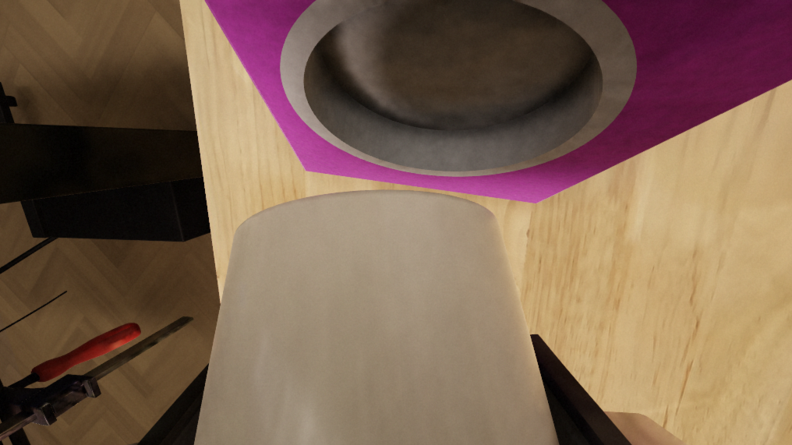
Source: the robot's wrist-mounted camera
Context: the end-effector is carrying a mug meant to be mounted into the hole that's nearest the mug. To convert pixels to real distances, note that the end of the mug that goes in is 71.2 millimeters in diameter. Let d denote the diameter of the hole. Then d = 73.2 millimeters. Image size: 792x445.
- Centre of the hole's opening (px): [440, 119]
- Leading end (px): [371, 238]
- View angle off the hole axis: 58.8 deg
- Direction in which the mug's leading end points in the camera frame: [-0.07, -0.95, 0.31]
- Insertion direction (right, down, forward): [0.12, -0.97, 0.20]
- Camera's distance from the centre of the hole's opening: 8.9 cm
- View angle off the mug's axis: 74.4 deg
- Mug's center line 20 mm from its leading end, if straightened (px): [360, 311]
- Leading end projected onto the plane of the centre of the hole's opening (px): [386, 130]
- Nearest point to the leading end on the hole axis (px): [428, 239]

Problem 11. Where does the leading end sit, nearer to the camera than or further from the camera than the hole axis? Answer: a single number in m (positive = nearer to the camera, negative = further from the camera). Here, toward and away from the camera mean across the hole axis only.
-0.0091

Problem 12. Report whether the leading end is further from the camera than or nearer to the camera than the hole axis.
Further

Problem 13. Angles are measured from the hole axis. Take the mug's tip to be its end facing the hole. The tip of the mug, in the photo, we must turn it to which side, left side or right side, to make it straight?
right

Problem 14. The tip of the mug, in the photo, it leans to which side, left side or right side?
left

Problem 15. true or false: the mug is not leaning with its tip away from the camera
false

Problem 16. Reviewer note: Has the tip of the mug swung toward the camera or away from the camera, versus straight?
The tip has swung 6.6° away from the camera.
